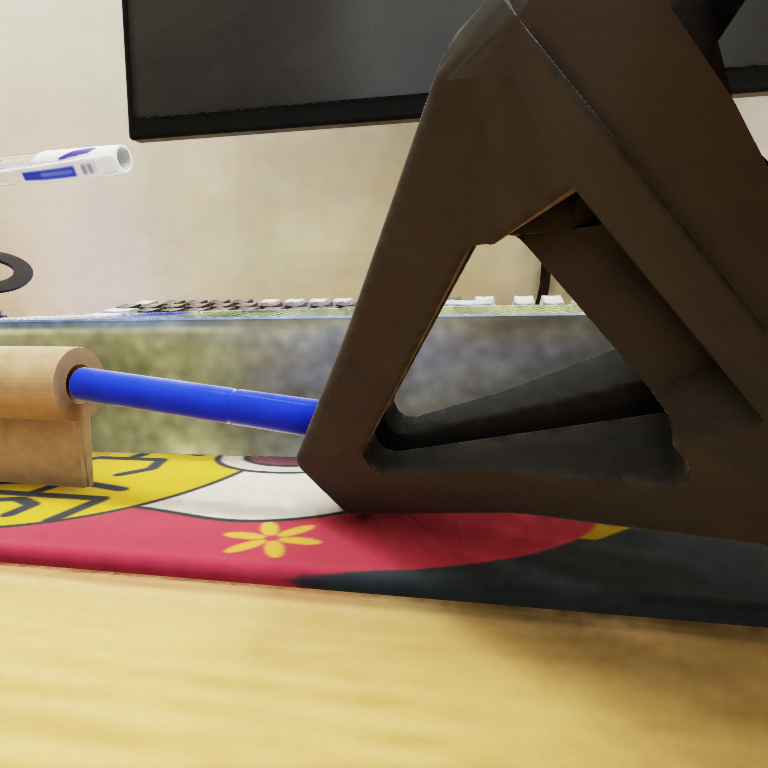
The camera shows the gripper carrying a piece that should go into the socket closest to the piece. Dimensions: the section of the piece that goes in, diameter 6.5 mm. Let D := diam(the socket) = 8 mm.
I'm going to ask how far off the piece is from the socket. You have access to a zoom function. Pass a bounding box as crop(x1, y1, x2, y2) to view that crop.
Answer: crop(0, 280, 250, 530)
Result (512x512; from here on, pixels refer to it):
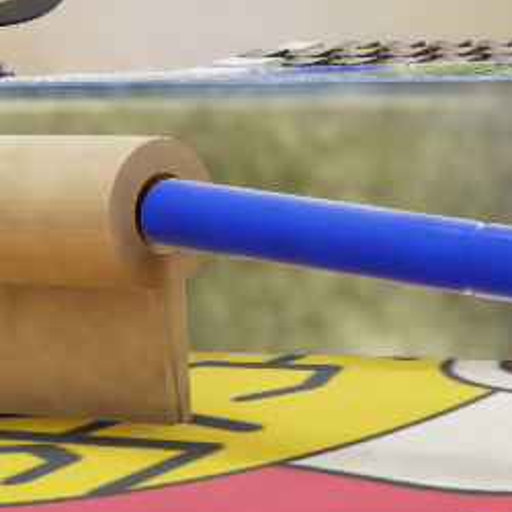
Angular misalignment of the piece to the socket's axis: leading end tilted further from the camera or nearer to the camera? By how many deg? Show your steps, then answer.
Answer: If it were straight, the piece would be seen about 50° from end-on
It's seen about 50° from end-on
Its back end leans 50 - 50 = 0°
Answer: 0°
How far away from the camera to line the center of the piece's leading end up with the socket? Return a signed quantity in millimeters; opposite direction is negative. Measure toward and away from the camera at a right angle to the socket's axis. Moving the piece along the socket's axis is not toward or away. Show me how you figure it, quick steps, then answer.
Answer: Leading end at (164, 212), socket at (164, 213)
Gap along the axis ≈ 2.3 mm
Pushed straight in, it lands at (144, 211)
Its miss has a component of 20.3 px nearer to the camera
Scale that way ≈ 7.37 px/mm
Offset = 20.3 / 7.37 = 2.8 mm
Answer: +2.8
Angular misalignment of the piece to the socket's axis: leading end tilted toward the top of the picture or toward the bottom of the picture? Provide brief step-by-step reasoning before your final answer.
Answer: Leading end at (164, 212)
30 mm back along its center line: (441, 253)
If it were straight, that would be at (444, 219)
The difference has a component of 34.0 px toward the bottom of the picture
At about 11.14 px/mm, that's 34.0 / 11.14 = 3.1 mm
Its back end leans asin(3.1 / 30) = 6° that way, so its leading end points toward the top of the picture
Answer: Up
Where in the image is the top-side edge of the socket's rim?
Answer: (166, 171)
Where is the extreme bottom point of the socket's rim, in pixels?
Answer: (163, 254)
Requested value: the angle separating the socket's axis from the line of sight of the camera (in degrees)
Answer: 50°
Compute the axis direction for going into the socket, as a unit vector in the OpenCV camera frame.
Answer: [-0.96, -0.02, 0.27]
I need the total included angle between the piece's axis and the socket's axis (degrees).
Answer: 6°
